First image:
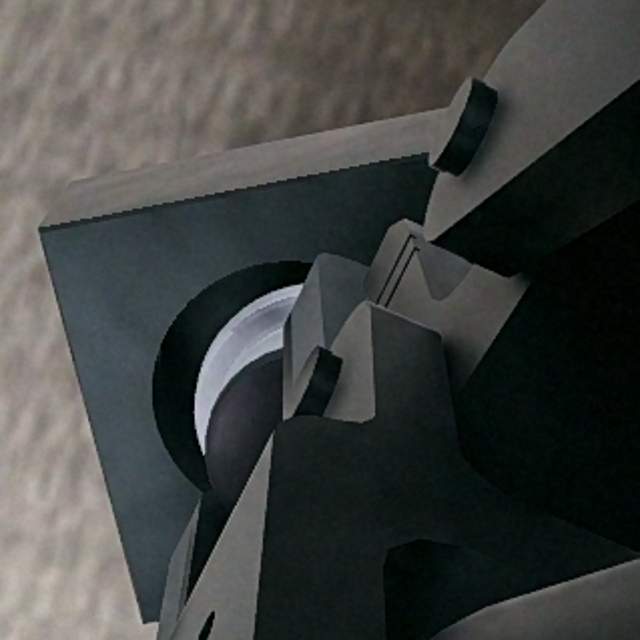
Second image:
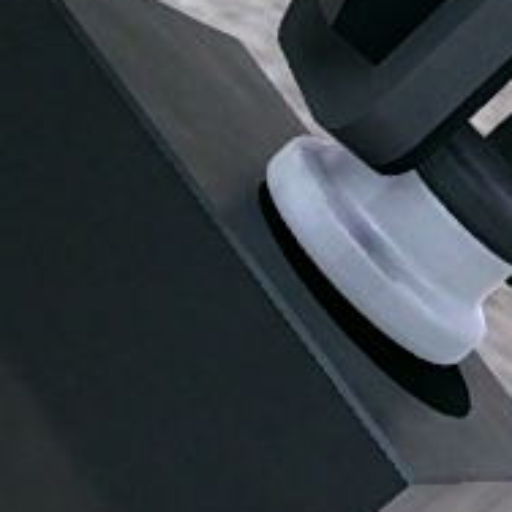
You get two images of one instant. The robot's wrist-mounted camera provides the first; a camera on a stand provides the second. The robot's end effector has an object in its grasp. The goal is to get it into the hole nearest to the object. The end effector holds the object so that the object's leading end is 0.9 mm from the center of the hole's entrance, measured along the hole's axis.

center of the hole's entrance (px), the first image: [291, 395]
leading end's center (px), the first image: [321, 399]
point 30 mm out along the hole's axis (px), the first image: [282, 531]
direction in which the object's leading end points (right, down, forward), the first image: [-0.04, -0.31, 0.95]
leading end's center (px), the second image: [359, 267]
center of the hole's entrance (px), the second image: [367, 298]
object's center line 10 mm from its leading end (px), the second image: [446, 188]
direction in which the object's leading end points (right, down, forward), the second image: [-0.75, 0.65, 0.14]
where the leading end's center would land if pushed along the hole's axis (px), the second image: [352, 274]
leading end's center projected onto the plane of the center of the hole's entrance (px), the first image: [321, 396]
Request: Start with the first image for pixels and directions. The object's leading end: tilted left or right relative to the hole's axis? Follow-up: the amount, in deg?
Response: left, 1 degree
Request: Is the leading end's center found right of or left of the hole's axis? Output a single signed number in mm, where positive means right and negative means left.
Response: 2.8
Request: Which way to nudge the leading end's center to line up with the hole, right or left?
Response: left
